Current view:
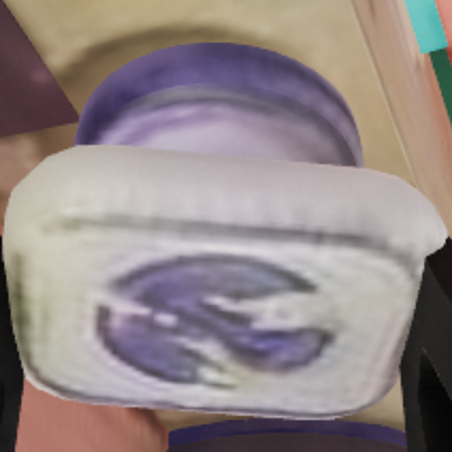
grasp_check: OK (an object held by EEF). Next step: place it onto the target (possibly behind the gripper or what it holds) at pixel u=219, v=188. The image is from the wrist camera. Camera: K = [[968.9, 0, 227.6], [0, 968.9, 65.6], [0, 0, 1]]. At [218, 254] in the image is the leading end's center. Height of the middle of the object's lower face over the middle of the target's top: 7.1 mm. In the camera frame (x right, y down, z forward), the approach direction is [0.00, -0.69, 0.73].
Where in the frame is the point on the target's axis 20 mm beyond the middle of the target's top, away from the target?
[217, 335]
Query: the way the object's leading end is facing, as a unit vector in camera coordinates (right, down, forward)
[0.01, -0.67, 0.74]
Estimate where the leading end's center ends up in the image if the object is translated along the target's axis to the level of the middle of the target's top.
[218, 207]
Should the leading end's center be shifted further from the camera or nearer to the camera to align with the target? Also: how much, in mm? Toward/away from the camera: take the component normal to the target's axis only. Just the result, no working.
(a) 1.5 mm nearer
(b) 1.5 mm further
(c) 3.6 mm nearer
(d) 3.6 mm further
c
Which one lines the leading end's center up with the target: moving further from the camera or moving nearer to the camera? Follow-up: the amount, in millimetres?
nearer, 3.6 mm
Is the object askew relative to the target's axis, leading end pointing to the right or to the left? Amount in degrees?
0°
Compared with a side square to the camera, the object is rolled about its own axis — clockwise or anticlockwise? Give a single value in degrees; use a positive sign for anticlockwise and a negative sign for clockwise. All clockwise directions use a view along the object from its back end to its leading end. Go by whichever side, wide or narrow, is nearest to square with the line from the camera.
-6
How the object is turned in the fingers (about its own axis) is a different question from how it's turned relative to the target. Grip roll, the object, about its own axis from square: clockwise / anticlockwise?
clockwise
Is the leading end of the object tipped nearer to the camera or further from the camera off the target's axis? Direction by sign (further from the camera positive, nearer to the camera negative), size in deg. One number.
1
